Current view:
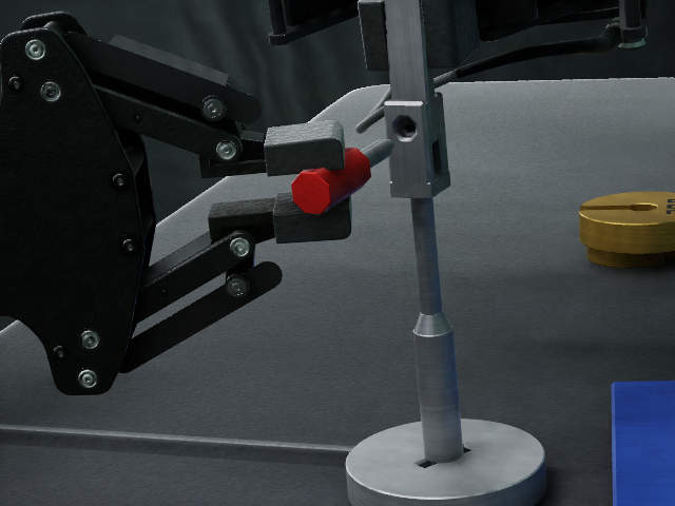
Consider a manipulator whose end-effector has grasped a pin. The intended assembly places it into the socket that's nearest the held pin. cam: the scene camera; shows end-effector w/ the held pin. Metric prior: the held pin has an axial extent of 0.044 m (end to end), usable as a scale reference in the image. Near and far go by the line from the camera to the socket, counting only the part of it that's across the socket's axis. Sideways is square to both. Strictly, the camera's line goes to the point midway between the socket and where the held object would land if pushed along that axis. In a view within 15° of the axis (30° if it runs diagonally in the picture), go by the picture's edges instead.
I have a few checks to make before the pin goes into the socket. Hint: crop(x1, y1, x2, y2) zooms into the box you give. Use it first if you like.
crop(320, 70, 470, 220)
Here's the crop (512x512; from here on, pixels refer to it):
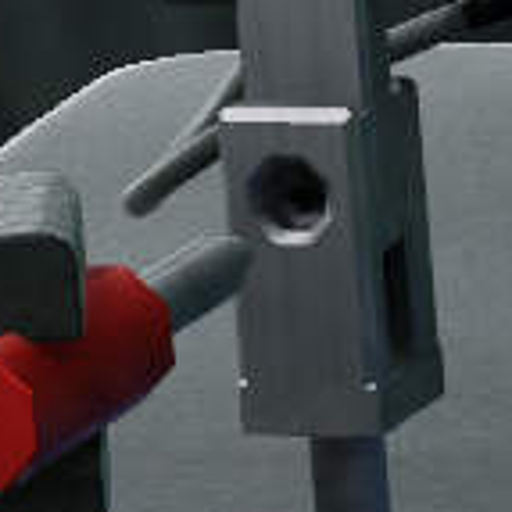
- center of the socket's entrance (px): [290, 199]
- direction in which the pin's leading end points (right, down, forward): [0.44, -0.31, 0.84]
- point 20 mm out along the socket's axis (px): [174, 264]
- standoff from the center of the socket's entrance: 15.9 mm
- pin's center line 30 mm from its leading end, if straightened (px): [51, 361]
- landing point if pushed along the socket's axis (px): [328, 202]
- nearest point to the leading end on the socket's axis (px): [199, 250]
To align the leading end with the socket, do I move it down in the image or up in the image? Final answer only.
up
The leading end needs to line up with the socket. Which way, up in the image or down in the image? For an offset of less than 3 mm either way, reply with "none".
none
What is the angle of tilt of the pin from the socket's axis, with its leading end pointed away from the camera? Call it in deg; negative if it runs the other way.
1
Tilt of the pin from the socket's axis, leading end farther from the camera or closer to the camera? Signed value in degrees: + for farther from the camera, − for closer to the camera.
1
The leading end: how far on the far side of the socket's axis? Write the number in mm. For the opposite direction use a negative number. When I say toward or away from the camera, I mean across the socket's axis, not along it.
-2.7
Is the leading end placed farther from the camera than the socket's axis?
no
